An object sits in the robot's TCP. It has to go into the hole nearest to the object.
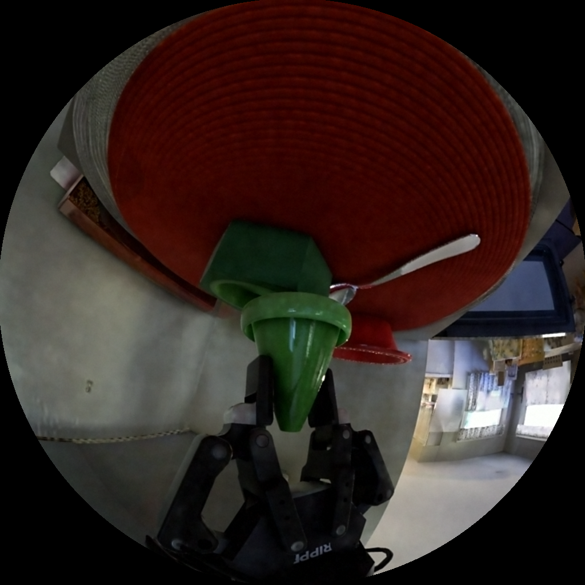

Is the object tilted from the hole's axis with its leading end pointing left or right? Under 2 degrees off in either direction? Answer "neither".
Left
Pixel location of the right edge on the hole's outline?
(300, 315)
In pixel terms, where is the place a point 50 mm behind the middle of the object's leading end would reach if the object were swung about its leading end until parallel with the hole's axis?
(277, 394)
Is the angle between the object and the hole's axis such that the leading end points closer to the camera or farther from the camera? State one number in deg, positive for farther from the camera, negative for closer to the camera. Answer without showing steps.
12
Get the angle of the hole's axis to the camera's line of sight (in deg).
75 degrees
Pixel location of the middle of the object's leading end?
(296, 319)
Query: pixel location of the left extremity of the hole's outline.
(216, 291)
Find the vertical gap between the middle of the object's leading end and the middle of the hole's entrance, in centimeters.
1.09 cm
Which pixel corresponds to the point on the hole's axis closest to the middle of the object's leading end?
(253, 316)
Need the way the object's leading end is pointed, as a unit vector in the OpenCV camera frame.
[0.05, -0.85, 0.52]
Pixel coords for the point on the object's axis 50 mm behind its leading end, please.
(292, 398)
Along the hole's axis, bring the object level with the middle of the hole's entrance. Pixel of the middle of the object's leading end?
(300, 303)
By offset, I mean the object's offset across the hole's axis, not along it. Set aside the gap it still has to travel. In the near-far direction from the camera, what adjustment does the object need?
Move it farther from the camera.
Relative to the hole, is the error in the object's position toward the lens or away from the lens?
Toward the lens
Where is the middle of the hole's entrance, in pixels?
(257, 303)
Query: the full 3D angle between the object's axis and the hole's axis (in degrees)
15 degrees
